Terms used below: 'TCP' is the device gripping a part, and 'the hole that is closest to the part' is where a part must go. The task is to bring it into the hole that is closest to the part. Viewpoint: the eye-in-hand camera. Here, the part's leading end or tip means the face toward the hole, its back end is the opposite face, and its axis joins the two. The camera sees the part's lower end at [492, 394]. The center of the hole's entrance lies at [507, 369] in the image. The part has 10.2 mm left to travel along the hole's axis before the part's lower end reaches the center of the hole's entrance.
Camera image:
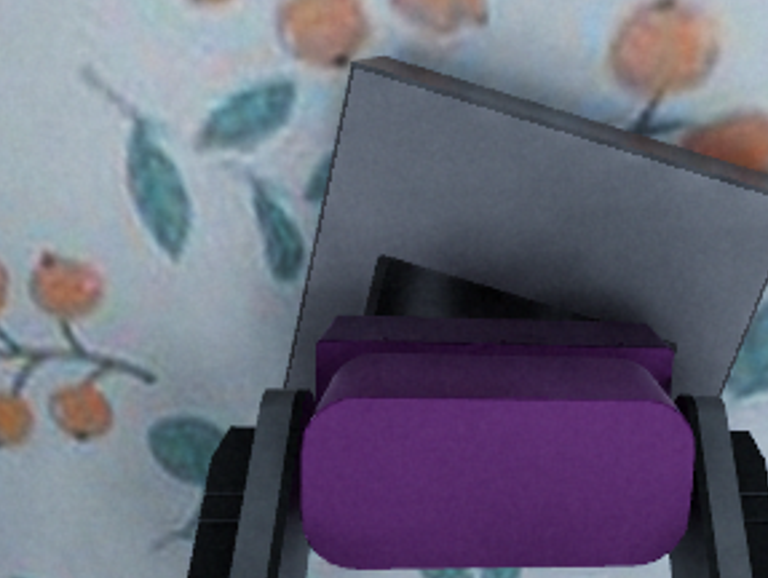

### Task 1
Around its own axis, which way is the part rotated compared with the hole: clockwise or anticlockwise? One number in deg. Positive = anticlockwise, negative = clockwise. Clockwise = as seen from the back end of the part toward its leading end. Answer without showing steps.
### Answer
+13
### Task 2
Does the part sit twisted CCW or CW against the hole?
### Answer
It sits twisted 13° CCW.
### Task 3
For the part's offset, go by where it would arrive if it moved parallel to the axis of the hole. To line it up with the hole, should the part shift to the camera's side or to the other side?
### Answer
the camera's side
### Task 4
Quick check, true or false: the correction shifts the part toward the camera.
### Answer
True
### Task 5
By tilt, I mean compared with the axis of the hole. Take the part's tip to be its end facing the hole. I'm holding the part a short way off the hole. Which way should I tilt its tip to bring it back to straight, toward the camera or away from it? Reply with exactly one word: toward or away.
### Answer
toward
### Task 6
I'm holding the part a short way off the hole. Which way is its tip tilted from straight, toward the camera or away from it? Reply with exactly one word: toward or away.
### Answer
away
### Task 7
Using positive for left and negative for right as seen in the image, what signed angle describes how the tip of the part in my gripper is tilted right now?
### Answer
7°
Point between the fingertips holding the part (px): [497, 416]
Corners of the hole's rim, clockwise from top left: [378, 253], [678, 344], [627, 477], [344, 394]
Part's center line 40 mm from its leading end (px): [502, 481]
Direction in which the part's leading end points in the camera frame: [-0.11, -0.16, 0.98]
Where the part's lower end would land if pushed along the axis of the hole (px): [498, 372]
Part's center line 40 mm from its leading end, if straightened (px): [459, 514]
